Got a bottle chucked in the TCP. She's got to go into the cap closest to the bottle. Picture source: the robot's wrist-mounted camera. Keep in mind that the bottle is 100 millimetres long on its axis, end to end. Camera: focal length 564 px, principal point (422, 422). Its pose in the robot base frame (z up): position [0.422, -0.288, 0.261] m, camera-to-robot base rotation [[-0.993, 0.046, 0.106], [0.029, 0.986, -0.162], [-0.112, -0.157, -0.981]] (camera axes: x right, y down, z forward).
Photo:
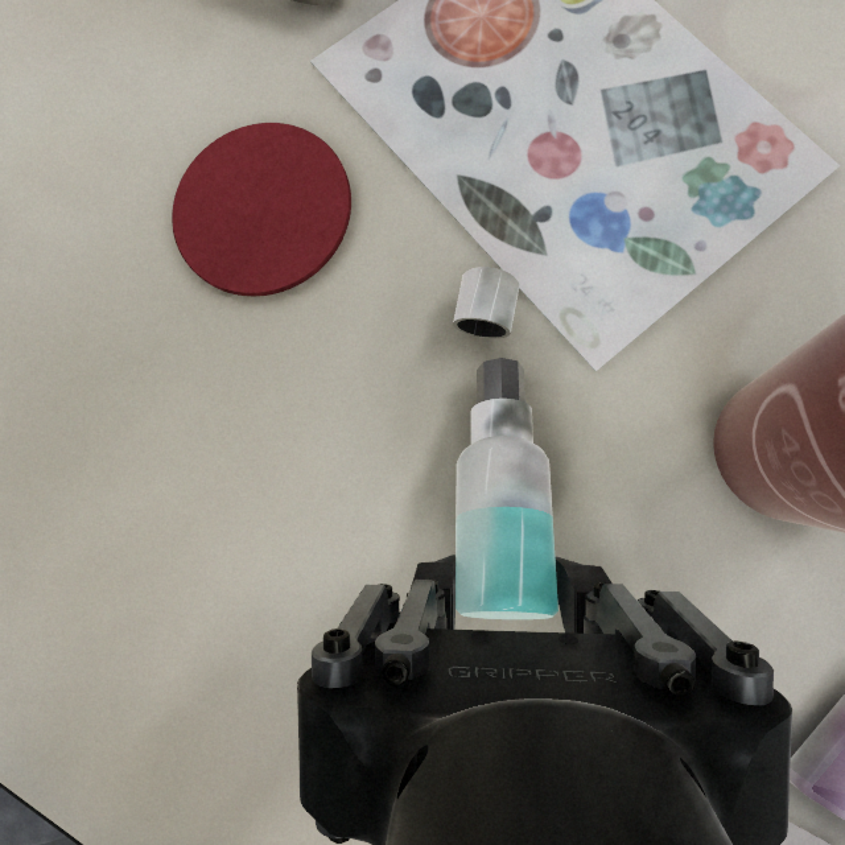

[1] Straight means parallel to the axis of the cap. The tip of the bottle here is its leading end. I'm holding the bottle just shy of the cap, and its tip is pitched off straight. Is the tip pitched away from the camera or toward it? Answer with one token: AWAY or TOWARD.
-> AWAY

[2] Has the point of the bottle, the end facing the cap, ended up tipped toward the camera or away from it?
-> Away from it

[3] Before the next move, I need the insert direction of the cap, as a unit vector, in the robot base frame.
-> [-0.23, -0.97, 0.00]

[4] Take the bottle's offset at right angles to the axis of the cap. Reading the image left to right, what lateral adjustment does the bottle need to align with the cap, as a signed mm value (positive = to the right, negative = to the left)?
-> -11.0 mm

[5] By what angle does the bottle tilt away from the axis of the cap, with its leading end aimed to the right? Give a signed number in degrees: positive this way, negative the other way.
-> -10.1

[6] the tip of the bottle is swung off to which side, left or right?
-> left

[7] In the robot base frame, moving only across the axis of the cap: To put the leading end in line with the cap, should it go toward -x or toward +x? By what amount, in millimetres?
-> +x, 10.6 mm

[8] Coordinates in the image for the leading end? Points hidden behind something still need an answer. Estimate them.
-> (500, 369)

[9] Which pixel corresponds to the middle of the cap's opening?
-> (481, 328)

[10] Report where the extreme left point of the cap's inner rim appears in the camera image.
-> (456, 324)

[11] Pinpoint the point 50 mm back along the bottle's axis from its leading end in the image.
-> (503, 481)

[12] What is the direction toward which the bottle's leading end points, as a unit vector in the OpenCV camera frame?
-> [0.03, -0.92, 0.40]

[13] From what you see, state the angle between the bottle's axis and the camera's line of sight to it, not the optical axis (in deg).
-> 61.2°

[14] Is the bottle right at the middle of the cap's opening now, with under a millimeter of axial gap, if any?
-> no

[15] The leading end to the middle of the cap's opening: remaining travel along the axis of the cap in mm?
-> 15.5 mm

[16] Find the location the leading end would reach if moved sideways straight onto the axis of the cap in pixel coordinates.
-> (474, 363)

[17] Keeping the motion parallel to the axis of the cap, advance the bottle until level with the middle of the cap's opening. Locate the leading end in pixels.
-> (506, 334)

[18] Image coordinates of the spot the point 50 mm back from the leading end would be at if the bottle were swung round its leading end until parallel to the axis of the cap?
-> (478, 485)
